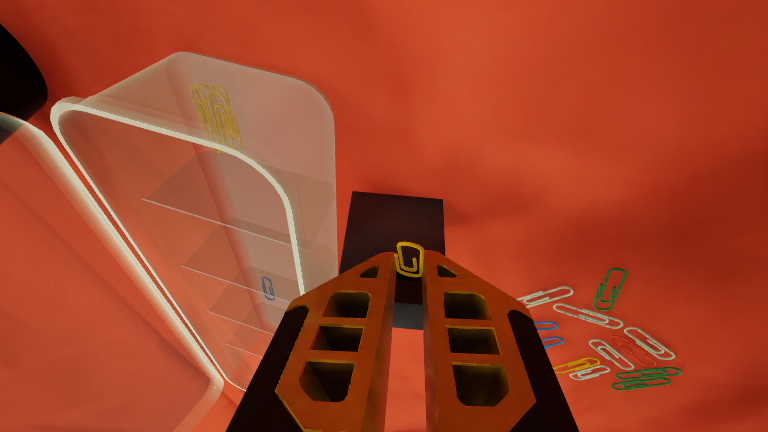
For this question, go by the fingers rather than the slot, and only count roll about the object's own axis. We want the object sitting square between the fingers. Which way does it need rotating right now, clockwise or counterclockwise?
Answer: It needs rotating counterclockwise, by 10°.
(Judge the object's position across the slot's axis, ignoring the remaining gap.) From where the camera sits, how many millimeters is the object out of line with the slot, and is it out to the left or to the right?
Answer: 2.5 mm, to the right
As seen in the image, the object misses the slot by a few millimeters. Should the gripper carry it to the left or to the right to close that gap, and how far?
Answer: To the left, 2.5 mm
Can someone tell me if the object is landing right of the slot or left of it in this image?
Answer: It's landing right of it.
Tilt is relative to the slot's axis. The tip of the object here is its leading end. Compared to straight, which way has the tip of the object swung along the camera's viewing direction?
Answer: Away from the camera
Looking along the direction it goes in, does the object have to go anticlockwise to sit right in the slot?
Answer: Yes
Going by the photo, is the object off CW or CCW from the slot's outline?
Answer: It's off 9° CW.
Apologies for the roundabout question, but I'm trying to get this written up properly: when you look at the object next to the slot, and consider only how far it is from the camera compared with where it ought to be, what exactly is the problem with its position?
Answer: It's too close to the camera
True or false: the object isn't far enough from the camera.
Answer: True
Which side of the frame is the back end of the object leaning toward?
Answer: Left
